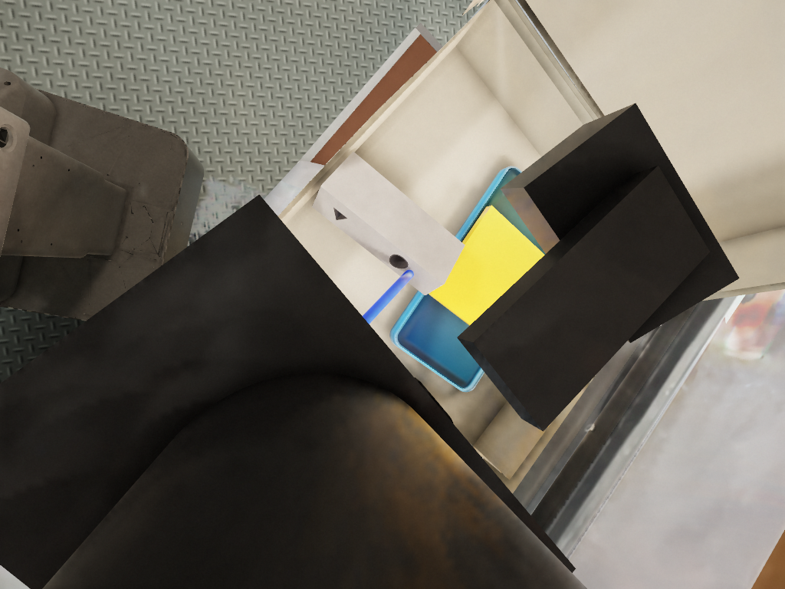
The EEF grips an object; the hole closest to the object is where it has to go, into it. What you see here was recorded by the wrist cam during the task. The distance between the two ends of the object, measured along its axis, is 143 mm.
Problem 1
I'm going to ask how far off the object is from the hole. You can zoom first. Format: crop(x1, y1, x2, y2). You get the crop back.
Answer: crop(360, 220, 460, 320)
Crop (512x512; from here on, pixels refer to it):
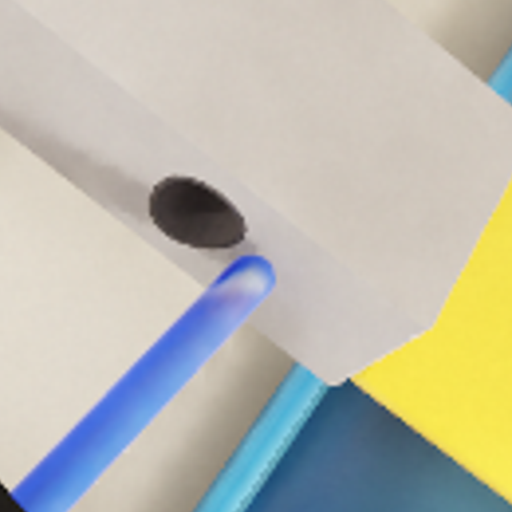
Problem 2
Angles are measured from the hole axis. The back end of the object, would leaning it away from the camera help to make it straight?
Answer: Yes
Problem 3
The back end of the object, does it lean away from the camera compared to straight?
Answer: No
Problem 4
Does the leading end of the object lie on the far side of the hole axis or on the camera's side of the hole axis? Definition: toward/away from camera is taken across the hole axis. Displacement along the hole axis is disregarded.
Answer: far side
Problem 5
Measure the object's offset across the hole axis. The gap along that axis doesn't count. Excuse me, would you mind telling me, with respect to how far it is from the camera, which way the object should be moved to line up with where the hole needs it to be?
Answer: Nearer the camera
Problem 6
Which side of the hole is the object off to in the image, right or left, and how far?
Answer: Right, 10 mm
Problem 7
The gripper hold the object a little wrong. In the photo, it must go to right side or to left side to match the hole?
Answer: Left side
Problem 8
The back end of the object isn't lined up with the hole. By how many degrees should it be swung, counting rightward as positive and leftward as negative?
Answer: +9°
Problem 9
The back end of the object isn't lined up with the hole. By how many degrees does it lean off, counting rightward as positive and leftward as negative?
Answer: -9°
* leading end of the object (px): (258, 267)
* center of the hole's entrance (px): (194, 216)
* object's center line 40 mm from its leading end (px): (67, 471)
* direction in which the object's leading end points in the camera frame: [0.54, -0.58, 0.61]
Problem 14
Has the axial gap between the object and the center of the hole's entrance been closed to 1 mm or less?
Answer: yes
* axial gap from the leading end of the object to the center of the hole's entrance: 0 mm
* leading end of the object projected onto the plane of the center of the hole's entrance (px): (260, 264)
